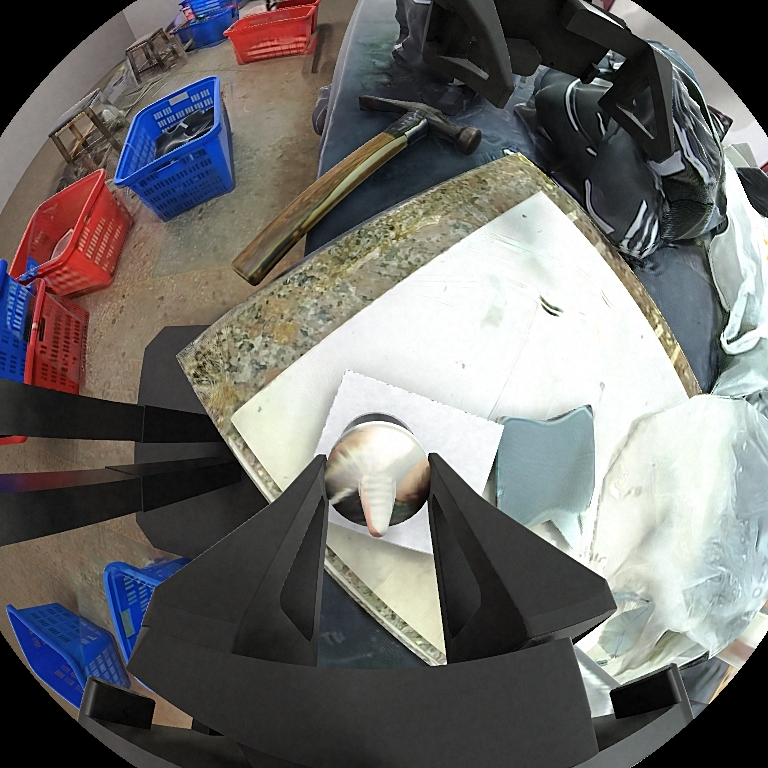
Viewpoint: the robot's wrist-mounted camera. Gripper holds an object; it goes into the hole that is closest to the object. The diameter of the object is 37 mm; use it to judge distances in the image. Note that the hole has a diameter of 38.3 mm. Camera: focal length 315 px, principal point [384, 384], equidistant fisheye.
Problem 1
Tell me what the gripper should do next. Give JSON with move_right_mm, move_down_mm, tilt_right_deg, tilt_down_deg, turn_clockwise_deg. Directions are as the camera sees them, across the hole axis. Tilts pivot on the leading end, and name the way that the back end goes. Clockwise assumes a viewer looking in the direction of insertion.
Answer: {"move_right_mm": -0.1, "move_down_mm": -3.9, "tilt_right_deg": 1, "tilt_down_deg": -18, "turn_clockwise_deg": 0}

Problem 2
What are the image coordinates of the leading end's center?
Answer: [377, 467]

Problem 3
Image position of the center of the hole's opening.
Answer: [376, 453]

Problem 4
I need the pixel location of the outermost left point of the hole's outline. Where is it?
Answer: [334, 452]

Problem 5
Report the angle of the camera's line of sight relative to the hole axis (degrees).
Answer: 3.6°

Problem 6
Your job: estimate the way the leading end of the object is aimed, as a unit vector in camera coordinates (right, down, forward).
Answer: [-0.02, -0.15, 0.99]

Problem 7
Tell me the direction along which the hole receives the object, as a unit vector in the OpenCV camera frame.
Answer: [-0.04, 0.16, 0.99]

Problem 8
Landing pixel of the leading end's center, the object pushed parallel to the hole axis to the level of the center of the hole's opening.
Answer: [376, 461]

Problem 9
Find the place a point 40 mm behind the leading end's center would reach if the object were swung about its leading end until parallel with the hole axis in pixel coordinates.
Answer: [380, 484]
